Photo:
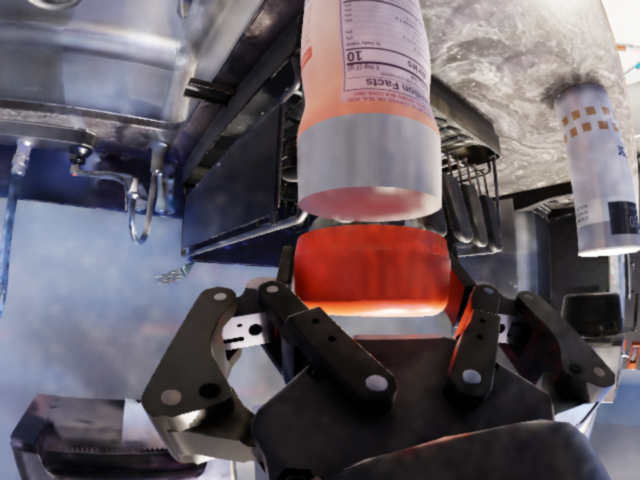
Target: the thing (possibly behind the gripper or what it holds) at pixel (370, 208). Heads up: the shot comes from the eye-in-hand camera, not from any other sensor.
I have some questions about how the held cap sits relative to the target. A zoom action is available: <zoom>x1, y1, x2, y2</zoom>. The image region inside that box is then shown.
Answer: <zoom>260, 120, 490, 350</zoom>
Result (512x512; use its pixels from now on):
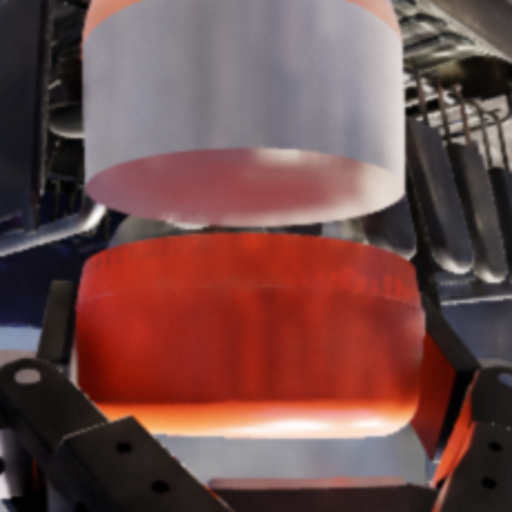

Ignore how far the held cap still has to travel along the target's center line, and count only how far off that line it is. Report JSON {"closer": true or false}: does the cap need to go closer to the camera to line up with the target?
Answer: {"closer": true}

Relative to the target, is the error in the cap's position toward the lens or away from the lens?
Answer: Away from the lens

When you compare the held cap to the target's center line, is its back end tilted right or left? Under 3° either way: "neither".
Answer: neither

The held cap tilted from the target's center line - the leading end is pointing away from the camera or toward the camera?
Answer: away
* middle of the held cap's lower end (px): (249, 274)
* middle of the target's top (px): (245, 196)
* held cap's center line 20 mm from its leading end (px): (247, 366)
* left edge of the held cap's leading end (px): (86, 273)
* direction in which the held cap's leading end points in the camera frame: [0.04, -0.98, 0.21]
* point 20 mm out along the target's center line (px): (245, 292)
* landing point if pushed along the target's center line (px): (249, 206)
